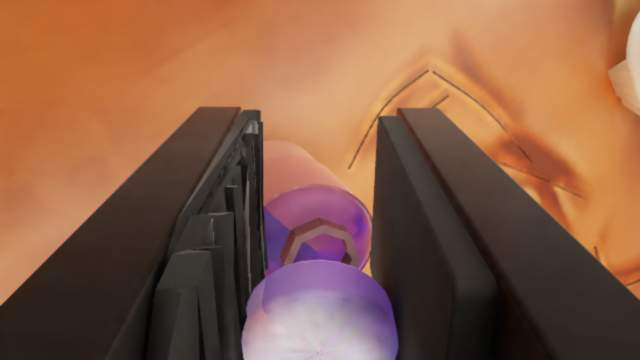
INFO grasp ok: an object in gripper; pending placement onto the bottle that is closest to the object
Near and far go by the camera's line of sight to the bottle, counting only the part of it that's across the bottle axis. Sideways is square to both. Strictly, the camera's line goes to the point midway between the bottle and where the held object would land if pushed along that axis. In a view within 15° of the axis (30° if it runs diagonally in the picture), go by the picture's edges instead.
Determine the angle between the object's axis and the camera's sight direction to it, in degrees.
38°
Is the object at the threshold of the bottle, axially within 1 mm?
No
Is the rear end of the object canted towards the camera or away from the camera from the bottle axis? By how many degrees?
Away, 1°
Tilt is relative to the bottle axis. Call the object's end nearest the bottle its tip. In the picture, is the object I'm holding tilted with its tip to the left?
No
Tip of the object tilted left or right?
Right
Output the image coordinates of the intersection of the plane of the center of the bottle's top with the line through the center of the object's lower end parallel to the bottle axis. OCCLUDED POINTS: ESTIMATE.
(285, 238)
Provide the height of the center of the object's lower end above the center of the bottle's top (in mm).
24 mm
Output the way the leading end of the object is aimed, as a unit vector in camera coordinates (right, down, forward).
[-0.01, -0.39, 0.92]
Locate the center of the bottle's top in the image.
(322, 261)
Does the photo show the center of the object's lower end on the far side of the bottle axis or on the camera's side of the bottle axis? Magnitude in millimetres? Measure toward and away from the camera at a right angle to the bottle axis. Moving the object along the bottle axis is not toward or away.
Camera's side, 7 mm
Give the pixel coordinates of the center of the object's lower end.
(319, 311)
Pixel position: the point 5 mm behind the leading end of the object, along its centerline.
(319, 338)
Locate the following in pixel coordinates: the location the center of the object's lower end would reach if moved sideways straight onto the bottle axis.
(368, 338)
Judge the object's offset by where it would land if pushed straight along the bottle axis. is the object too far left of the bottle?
yes
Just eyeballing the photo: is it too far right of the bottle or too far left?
It's too far left.
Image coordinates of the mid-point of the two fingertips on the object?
(318, 195)
